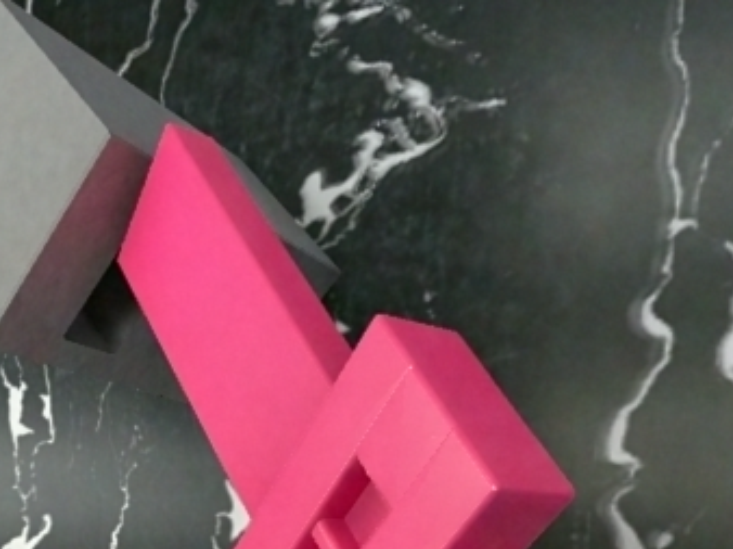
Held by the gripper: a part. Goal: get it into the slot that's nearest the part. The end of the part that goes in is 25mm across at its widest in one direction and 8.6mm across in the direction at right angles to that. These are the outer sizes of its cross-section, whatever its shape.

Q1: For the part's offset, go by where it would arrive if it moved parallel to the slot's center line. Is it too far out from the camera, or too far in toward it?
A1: Too far in toward the camera, 13.7 mm.

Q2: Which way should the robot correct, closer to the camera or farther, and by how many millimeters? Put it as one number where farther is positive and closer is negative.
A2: +13.7 mm

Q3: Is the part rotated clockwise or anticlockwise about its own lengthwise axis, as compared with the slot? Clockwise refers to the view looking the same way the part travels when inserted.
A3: Anticlockwise

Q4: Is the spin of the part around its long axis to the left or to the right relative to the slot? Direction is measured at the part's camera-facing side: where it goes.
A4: Left

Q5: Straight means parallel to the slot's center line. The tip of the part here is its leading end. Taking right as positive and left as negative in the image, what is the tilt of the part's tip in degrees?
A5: 7°

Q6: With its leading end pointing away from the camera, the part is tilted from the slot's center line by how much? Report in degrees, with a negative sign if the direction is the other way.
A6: 9
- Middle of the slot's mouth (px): (130, 284)
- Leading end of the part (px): (163, 200)
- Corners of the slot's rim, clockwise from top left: (149, 203), (199, 230), (114, 355), (61, 338)
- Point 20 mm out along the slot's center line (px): (186, 357)
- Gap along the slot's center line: 4.0 mm
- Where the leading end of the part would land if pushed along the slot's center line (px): (150, 186)
